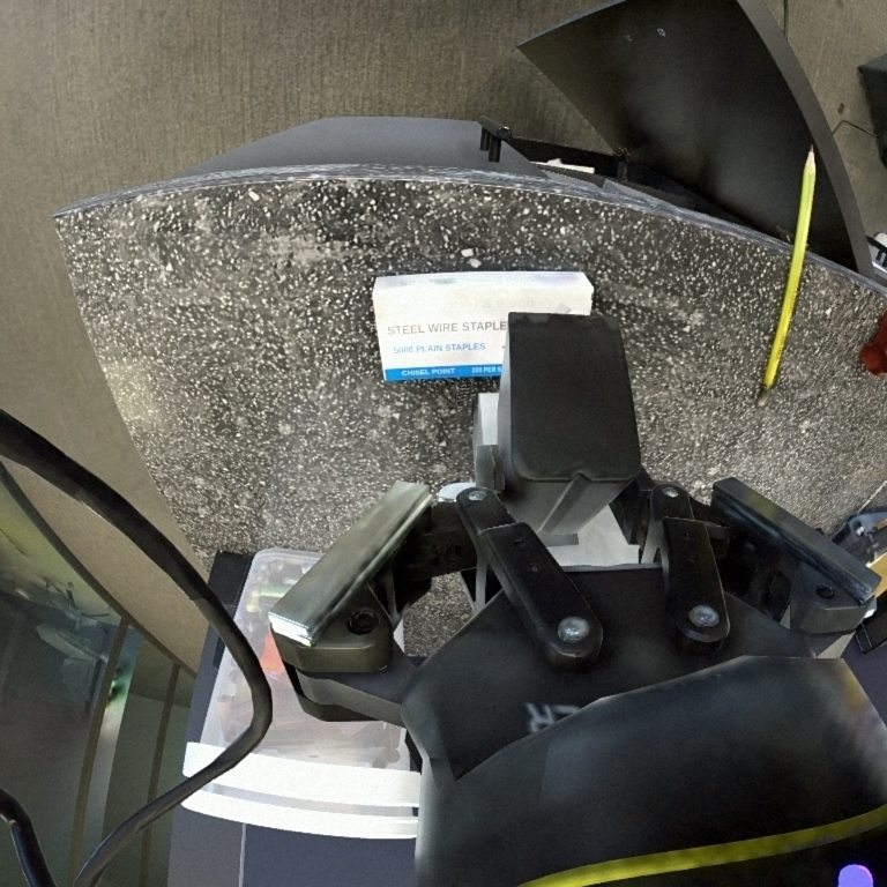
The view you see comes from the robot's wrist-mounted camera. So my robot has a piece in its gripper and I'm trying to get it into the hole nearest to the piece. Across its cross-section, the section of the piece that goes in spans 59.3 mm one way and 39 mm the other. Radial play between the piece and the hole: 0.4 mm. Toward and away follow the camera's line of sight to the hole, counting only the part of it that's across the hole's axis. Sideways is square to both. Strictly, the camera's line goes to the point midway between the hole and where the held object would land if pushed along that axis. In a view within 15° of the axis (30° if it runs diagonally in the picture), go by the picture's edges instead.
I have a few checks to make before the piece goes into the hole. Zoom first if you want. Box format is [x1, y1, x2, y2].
[370, 230, 740, 600]
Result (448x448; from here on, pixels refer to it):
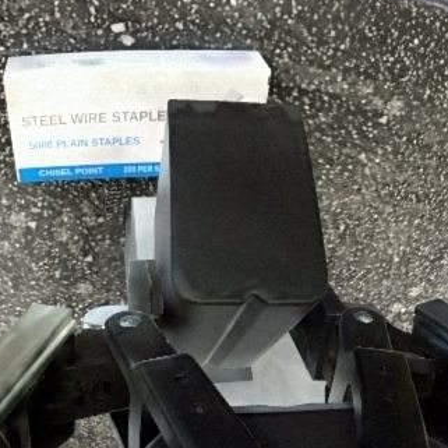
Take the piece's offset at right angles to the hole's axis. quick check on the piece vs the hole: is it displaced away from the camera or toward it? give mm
toward the camera, 3 mm
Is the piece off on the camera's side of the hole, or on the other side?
the camera's side
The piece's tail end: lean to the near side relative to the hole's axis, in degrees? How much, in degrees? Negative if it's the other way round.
8
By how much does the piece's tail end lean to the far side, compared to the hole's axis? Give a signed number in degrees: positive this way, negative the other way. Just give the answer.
-8
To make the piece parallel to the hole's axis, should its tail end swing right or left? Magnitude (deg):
Left, 3°
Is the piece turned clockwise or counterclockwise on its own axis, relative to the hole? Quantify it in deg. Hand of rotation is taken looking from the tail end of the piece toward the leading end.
Clockwise, 4°
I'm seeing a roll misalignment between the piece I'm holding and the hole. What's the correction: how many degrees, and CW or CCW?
4° CCW
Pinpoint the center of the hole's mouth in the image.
[216, 311]
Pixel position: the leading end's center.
[206, 290]
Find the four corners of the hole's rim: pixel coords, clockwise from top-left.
[161, 249], [252, 246], [275, 379], [172, 386]
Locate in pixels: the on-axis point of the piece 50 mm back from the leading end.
[232, 229]
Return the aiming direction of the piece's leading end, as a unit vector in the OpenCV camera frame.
[0.05, 0.39, 0.92]
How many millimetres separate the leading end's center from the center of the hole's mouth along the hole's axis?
19 mm
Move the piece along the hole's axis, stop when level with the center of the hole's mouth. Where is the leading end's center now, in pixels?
[199, 313]
